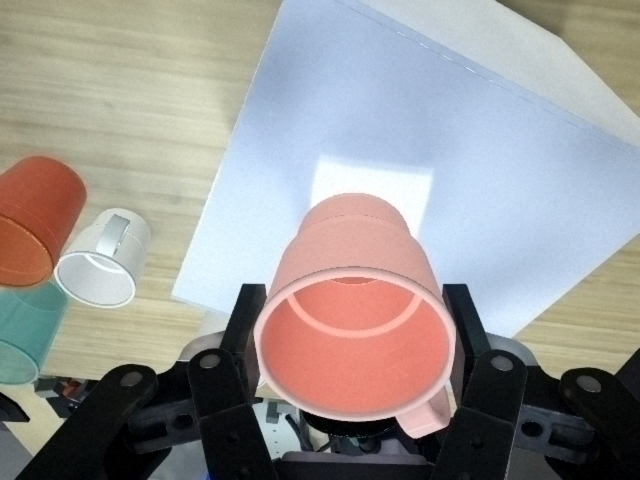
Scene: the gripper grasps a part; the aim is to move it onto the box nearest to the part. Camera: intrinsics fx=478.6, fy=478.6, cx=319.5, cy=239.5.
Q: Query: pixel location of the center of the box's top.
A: (398, 248)
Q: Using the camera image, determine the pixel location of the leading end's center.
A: (353, 240)
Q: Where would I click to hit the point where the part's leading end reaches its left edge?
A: (298, 244)
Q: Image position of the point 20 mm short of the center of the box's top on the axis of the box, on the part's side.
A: (402, 281)
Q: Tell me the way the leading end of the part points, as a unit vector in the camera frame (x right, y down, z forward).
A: [0.06, -0.52, 0.85]
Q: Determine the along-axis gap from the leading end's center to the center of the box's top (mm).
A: 5 mm
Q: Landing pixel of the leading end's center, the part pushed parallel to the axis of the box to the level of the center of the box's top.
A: (353, 232)
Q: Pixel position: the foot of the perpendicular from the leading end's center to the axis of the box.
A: (399, 256)
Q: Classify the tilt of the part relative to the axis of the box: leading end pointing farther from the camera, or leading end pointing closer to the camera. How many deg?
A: Farther, 10°
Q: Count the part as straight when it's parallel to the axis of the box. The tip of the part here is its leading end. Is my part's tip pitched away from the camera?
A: Yes.
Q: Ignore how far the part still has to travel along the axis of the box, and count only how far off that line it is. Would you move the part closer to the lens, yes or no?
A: No
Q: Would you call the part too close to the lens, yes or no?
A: Yes
